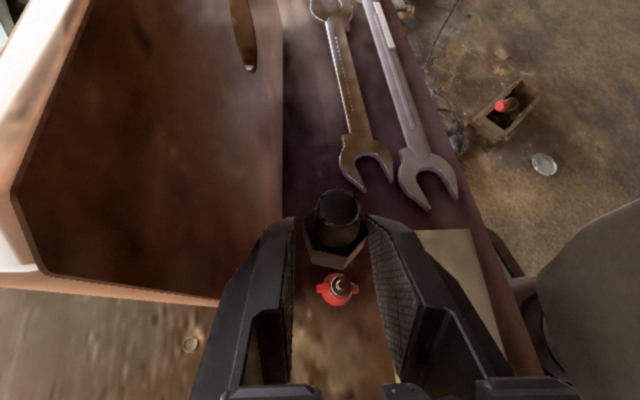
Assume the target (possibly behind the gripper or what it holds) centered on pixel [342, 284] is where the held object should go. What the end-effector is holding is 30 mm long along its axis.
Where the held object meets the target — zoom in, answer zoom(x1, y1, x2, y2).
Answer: zoom(280, 190, 390, 300)
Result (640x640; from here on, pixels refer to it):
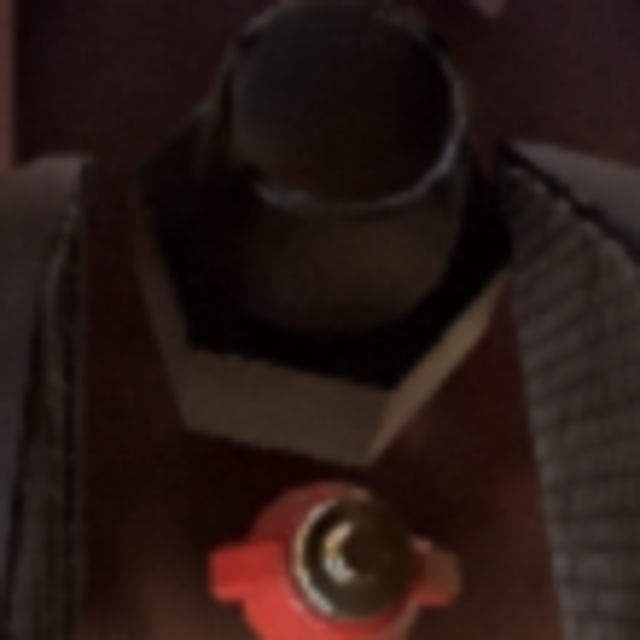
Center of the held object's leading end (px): (304, 304)
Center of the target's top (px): (361, 551)
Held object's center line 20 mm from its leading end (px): (329, 180)
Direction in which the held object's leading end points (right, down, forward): [-0.04, 0.51, 0.86]
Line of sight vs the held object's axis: 22 deg
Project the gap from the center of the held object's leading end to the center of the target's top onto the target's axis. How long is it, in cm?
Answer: Unclear when looking along the axis: roughly 2.3 to 4 cm. A look from the side would settle it.
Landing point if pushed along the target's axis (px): (259, 405)
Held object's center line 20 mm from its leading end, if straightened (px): (342, 218)
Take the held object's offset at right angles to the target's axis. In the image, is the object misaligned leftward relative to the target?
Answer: Yes
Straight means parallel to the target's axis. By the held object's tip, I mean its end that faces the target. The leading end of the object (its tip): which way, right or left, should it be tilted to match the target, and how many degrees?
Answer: Left, 2°
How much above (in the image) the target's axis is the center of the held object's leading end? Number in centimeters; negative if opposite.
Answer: 1.3
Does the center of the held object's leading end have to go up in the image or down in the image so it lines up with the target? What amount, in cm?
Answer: 1.3 cm down
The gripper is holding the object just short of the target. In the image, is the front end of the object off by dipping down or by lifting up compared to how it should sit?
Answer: down
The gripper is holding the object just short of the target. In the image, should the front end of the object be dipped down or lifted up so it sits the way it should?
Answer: up
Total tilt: 7 deg
